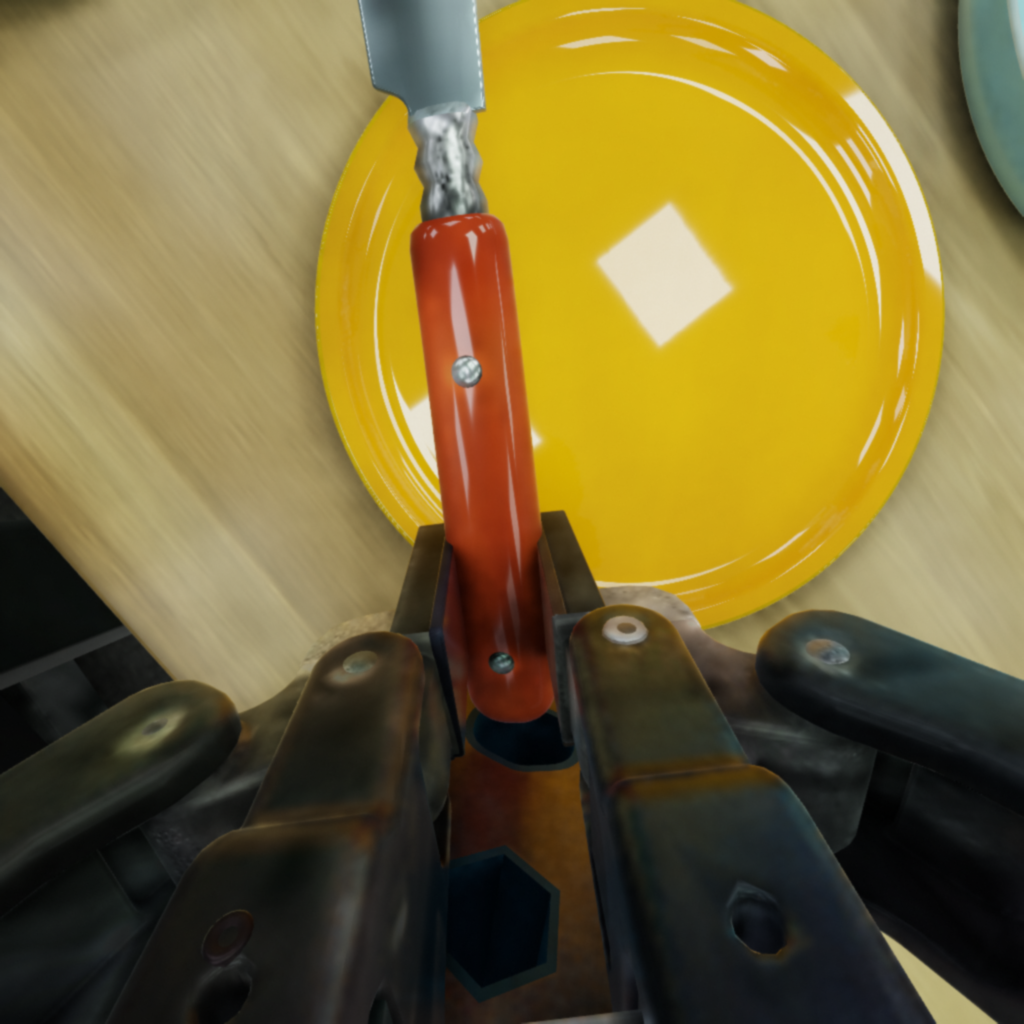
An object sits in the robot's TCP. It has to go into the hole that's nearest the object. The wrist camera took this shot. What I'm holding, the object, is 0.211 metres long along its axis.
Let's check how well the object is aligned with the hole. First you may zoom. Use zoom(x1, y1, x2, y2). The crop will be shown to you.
zoom(340, 460, 710, 830)
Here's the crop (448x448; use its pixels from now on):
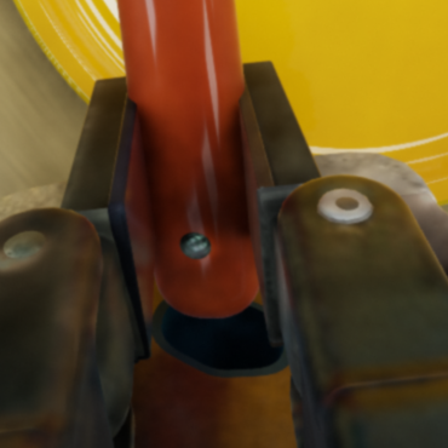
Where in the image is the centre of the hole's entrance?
(223, 330)
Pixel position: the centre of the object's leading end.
(213, 307)
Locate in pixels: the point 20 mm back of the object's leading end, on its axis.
(199, 202)
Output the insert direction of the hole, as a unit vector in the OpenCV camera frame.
[-0.13, 0.95, 0.28]
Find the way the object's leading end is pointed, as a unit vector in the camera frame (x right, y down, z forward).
[0.10, 0.94, 0.32]
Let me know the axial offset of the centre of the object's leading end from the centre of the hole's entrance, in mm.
2
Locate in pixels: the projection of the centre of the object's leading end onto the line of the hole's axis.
(224, 318)
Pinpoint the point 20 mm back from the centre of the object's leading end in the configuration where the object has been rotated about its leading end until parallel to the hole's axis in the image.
(229, 200)
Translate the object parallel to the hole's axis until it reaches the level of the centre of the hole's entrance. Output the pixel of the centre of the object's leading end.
(211, 319)
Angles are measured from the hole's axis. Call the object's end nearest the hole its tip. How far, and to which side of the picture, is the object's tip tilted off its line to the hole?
13° to the right
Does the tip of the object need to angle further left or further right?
Further left
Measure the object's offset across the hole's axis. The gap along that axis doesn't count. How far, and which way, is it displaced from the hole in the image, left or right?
2 mm left
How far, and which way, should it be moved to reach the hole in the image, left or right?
2 mm right
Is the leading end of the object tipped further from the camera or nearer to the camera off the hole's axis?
Further
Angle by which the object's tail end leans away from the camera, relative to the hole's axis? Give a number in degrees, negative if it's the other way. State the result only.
-4
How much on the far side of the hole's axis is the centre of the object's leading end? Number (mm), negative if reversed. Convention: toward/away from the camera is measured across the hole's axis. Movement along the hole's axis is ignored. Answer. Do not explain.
2
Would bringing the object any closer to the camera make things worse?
No
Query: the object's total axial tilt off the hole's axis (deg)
13
